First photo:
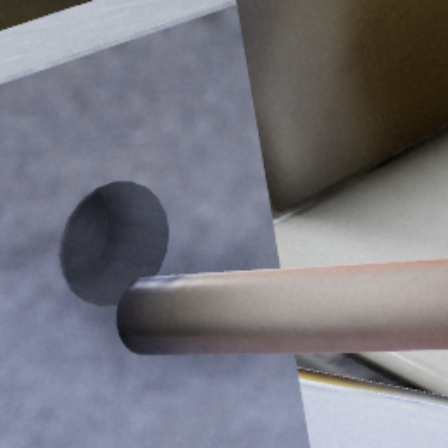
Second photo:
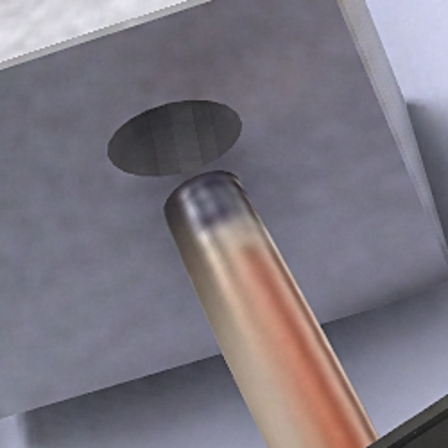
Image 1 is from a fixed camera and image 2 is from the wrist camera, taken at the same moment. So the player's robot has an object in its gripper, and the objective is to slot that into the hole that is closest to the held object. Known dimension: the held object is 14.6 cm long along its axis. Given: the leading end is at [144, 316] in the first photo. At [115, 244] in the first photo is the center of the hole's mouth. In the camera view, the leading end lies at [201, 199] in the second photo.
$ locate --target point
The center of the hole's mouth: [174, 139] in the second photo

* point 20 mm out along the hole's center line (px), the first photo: [220, 263]
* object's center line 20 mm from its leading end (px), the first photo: [280, 310]
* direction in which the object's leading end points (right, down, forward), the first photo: [-0.67, -0.09, 0.74]
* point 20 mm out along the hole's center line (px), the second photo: [206, 301]
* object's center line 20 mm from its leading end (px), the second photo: [271, 336]
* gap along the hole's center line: 3 mm
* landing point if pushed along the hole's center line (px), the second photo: [197, 175]
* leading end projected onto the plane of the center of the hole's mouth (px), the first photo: [128, 312]

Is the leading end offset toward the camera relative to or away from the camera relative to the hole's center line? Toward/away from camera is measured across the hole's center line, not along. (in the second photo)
away

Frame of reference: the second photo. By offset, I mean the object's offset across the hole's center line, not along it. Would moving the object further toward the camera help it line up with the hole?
Yes

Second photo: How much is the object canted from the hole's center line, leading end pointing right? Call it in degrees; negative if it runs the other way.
-12

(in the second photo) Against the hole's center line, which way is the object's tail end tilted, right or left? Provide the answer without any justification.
right

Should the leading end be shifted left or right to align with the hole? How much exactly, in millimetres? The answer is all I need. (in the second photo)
2 mm left

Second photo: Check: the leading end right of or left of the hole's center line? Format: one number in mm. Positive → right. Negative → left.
+2

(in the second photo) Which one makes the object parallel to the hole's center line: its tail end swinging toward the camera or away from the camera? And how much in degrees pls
7° away
